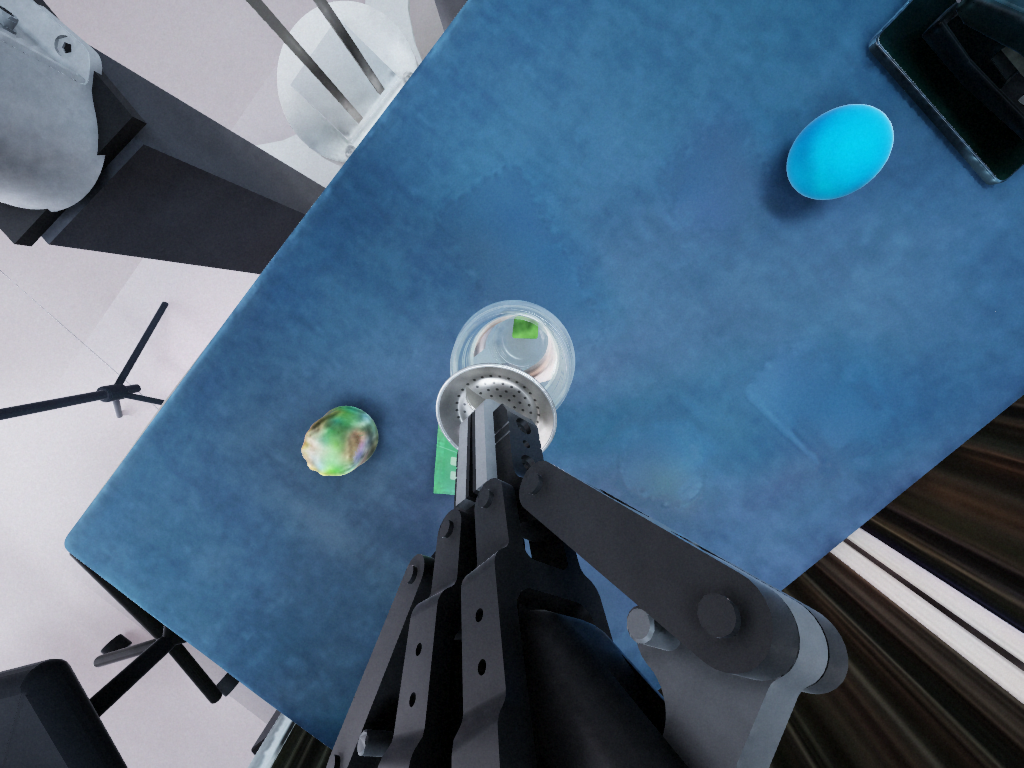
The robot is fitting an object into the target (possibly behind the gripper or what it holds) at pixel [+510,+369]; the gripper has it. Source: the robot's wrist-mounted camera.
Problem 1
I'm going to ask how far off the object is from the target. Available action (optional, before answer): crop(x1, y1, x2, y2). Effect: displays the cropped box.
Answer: crop(410, 250, 630, 470)
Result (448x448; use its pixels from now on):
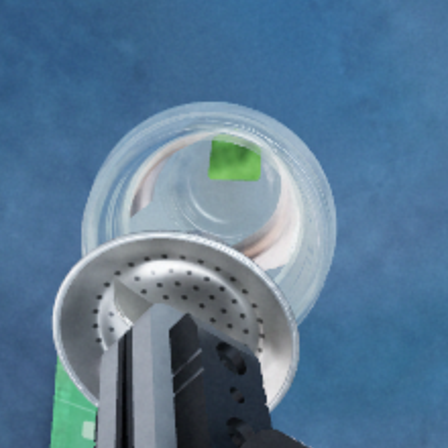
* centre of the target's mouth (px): (205, 244)
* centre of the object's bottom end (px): (196, 272)
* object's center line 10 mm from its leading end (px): (188, 296)
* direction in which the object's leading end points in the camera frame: [0.15, -0.49, 0.86]
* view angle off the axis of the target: 9 degrees
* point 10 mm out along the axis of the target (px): (202, 250)
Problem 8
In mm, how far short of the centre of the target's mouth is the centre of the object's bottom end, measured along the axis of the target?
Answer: Unclear when looking along the axis: probably 0 to 16 mm. A look from the side would help.
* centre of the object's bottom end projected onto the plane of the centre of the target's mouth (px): (198, 267)
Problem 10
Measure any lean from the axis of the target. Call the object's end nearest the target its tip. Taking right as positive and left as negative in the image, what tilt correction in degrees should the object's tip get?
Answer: -6°
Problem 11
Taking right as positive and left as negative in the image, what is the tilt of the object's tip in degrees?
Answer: 6°
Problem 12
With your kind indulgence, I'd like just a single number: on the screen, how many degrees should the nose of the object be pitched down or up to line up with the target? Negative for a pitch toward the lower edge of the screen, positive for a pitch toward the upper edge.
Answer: -19°
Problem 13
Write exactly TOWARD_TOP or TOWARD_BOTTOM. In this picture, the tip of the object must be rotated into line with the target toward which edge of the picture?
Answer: TOWARD_BOTTOM
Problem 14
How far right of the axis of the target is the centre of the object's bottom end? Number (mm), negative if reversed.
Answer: -2
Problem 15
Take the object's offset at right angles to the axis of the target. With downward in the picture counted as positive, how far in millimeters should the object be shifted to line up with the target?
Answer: -5 mm
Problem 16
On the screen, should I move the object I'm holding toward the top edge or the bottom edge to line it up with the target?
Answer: top
